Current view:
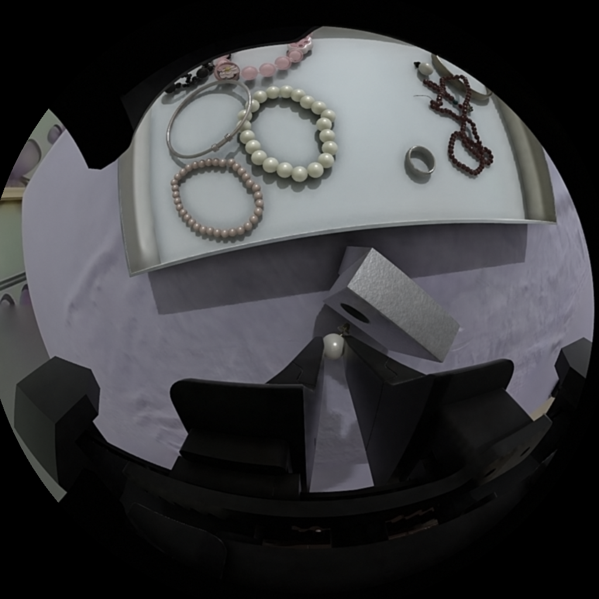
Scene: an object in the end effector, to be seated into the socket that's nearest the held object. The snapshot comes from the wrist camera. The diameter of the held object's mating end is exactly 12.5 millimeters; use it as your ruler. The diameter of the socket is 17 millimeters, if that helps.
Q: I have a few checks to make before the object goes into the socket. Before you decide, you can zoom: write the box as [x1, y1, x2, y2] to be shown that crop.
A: [300, 270, 400, 370]
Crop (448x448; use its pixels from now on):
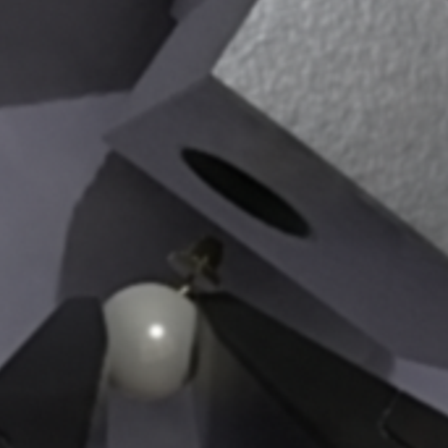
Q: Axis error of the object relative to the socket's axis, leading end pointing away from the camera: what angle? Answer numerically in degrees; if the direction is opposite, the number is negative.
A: 5.8
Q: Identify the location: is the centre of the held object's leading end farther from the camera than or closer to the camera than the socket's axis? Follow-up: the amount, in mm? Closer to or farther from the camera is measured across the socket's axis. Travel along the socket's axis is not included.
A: farther, 6.3 mm
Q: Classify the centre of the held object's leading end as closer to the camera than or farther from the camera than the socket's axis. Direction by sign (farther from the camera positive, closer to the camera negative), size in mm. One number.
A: 6.3
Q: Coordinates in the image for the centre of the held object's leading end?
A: x=216, y=240
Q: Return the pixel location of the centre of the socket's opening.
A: x=245, y=193
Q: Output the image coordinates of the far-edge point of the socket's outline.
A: x=237, y=206
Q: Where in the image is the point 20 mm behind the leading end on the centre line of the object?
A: x=118, y=386
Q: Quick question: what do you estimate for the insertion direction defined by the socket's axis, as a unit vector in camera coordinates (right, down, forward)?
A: [0.58, -0.81, 0.12]
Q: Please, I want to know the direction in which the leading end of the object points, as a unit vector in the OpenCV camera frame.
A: [0.58, -0.78, 0.22]
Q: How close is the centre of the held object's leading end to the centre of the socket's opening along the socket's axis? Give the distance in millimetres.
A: 5.0 mm
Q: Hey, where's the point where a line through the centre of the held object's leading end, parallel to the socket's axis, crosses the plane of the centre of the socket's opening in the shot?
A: x=240, y=204
